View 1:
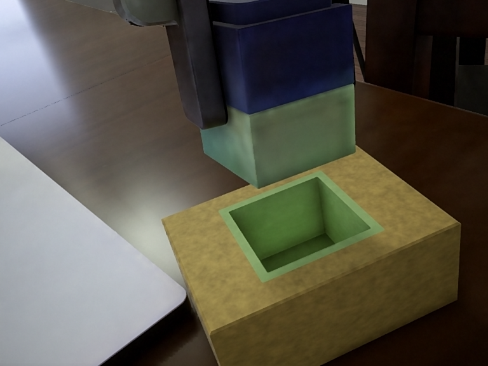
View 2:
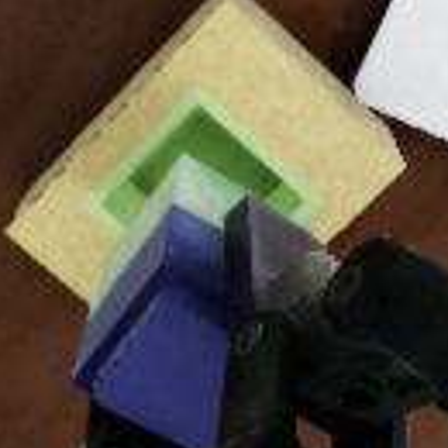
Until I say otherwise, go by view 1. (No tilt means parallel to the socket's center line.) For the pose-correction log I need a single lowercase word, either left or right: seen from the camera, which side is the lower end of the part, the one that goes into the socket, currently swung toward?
left

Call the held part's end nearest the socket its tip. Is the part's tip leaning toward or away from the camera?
It's leaning toward the camera.

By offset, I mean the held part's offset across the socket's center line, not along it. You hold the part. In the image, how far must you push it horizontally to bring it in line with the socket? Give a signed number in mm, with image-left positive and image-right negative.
-1.8 mm

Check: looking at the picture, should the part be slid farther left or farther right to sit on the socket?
Farther right

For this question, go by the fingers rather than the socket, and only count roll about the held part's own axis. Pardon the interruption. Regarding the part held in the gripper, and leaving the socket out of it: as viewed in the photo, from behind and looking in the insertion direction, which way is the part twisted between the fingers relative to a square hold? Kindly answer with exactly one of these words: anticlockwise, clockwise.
anticlockwise

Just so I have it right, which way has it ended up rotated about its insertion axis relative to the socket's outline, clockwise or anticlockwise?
Anticlockwise

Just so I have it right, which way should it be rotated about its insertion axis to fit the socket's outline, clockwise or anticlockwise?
Clockwise

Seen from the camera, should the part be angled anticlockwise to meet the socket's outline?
No

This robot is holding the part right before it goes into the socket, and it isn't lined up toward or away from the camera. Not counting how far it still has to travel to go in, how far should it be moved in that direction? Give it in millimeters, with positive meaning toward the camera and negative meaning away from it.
+1.3 mm

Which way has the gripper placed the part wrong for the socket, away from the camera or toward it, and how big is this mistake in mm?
Away from the camera, 1.3 mm.
